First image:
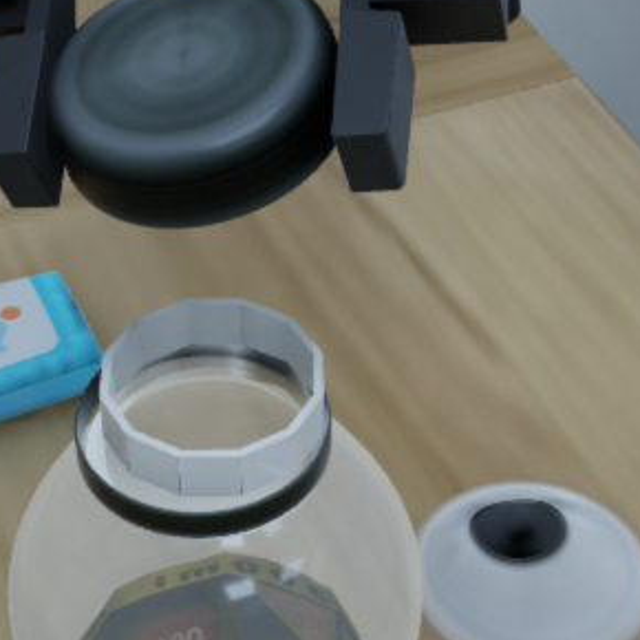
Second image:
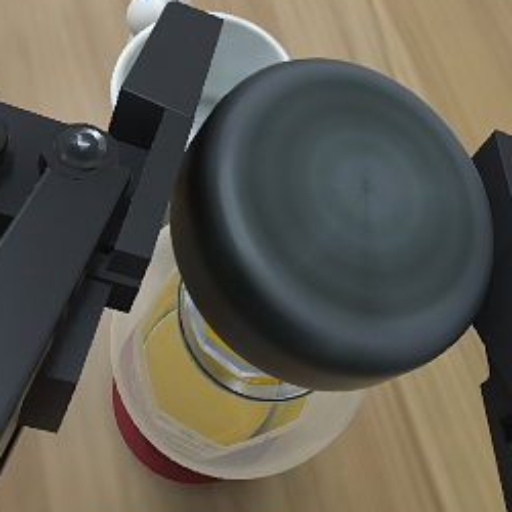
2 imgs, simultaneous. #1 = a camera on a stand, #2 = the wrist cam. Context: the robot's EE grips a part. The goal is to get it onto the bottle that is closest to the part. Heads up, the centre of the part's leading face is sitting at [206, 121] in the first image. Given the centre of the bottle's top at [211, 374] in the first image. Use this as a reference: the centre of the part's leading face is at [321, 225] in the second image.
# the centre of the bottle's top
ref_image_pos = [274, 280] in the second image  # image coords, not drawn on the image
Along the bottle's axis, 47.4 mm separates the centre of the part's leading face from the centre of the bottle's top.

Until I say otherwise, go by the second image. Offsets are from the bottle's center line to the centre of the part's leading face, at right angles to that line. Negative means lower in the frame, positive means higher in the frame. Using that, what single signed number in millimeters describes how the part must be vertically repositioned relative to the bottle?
+2.7 mm

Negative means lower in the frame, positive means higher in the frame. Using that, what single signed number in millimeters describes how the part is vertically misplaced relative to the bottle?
-2.7 mm

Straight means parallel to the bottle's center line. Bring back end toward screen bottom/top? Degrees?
Toward screen bottom, 5°

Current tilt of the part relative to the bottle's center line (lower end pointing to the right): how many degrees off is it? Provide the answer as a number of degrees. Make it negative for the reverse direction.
-13

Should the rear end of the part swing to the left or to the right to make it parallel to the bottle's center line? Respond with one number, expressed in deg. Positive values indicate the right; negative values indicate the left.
-13
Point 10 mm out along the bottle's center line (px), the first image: [209, 327]
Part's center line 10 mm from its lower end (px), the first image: [188, 69]
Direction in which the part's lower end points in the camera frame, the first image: [0.23, 0.67, 0.71]
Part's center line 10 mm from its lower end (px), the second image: [355, 196]
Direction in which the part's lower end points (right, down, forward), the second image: [-0.42, 0.51, 0.75]
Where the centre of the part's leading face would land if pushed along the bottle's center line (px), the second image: [269, 294]
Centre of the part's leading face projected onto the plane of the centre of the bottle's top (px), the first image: [216, 361]

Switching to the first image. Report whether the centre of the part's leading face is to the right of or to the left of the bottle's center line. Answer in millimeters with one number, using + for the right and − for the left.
0.9

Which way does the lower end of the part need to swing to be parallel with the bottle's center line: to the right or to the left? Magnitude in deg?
Left, 13°

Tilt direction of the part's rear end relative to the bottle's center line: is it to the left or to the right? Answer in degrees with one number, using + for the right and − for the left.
-13
